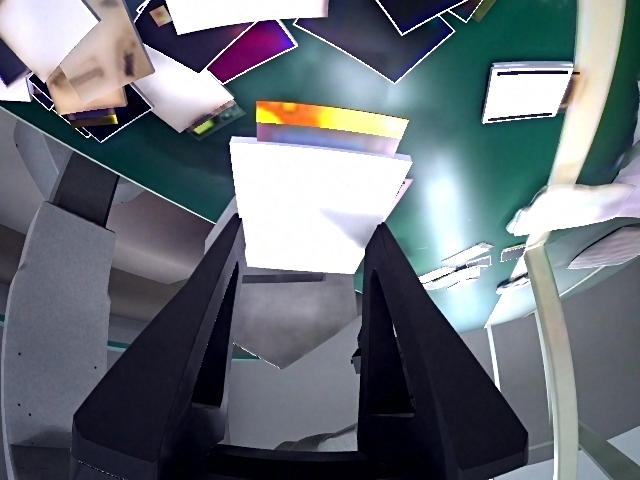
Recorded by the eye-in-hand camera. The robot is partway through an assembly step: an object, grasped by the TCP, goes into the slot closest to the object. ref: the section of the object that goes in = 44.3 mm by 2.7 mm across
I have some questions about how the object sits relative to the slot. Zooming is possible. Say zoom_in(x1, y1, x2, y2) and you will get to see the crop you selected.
zoom_in(220, 70, 470, 320)
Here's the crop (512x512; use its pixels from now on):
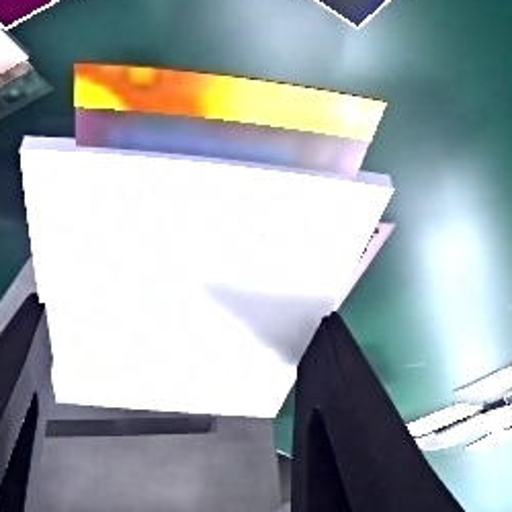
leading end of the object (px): (166,405)
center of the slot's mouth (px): (119,427)
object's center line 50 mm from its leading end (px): (200,235)
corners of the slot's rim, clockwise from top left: (21,420), (216,415), (217,432), (21,437)
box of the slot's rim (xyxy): [21, 415, 217, 437]
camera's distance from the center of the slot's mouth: 14.0 cm
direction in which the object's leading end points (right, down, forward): [-0.14, 0.52, 0.84]
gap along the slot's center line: 20.5 mm
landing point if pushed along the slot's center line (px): (159,435)
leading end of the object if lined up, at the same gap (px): (120,396)
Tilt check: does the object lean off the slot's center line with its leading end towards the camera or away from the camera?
towards
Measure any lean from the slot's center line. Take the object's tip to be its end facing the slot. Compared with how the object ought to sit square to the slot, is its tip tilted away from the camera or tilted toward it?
Toward it
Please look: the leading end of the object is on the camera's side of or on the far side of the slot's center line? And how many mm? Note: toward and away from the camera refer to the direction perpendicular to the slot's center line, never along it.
camera's side, 0.6 mm
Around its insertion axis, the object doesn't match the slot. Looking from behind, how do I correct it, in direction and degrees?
Counter-clockwise by 6°
